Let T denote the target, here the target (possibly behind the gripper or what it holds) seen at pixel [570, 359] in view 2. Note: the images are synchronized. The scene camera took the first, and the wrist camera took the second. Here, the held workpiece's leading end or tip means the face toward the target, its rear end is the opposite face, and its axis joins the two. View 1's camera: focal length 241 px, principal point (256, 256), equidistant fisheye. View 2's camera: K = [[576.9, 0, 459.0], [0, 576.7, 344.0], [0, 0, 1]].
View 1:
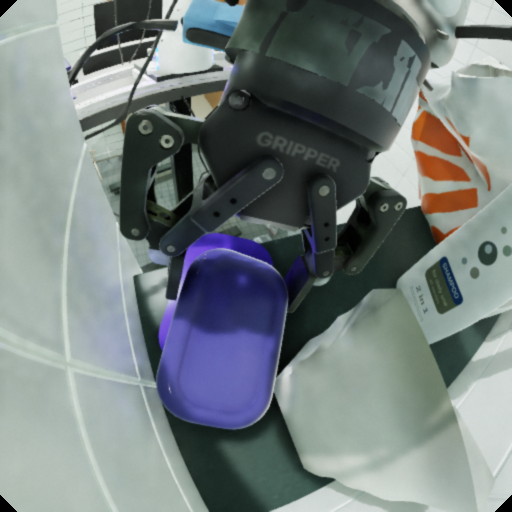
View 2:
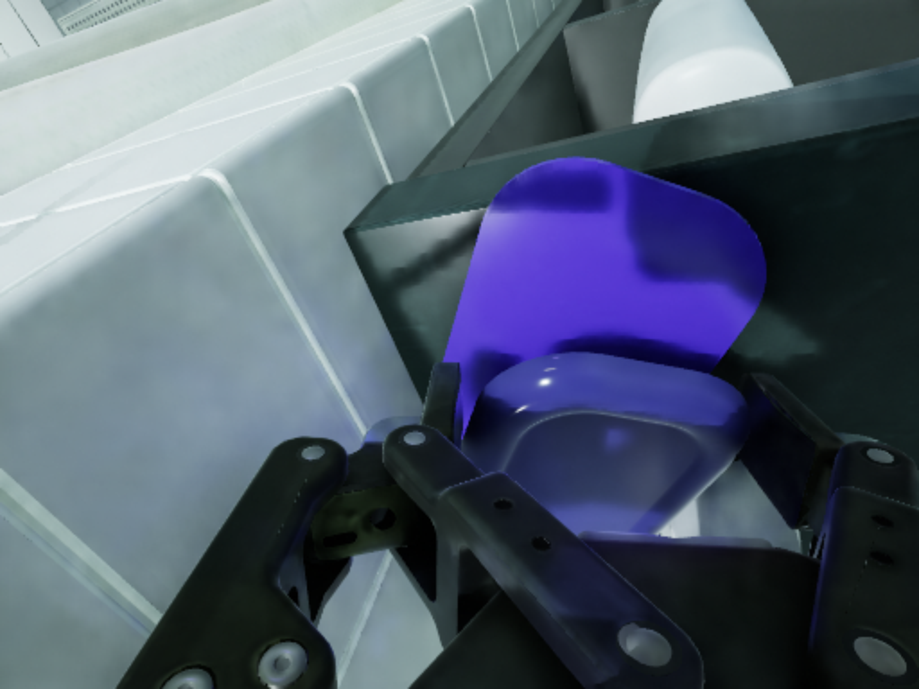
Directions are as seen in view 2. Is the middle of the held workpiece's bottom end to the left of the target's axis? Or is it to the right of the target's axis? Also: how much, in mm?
right, 5.6 mm

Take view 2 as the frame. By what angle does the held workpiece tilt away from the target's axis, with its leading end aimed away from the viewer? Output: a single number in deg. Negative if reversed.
-7
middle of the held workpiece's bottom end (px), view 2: (567, 484)
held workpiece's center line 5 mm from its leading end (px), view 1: (230, 335)
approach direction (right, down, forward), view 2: [0.27, -0.61, 0.74]
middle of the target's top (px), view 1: (219, 297)
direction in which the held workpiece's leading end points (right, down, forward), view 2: [0.05, -0.72, 0.69]
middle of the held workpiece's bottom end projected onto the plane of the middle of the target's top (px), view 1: (227, 342)
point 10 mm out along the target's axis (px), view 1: (219, 291)
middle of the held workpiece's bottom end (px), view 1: (227, 336)

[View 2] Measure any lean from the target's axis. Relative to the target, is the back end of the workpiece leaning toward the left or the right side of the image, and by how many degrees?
Toward the right side, 13 degrees

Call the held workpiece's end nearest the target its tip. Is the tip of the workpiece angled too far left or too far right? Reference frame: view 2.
Too far left

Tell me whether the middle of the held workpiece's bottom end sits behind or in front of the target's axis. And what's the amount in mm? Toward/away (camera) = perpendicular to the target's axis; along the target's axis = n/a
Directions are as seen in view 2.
behind, 32.8 mm

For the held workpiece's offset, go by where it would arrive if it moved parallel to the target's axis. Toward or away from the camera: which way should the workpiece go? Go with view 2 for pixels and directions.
Toward the camera
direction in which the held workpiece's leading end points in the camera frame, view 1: [-0.36, 0.40, 0.84]
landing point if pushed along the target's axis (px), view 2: (574, 441)

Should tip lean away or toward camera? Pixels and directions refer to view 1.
toward
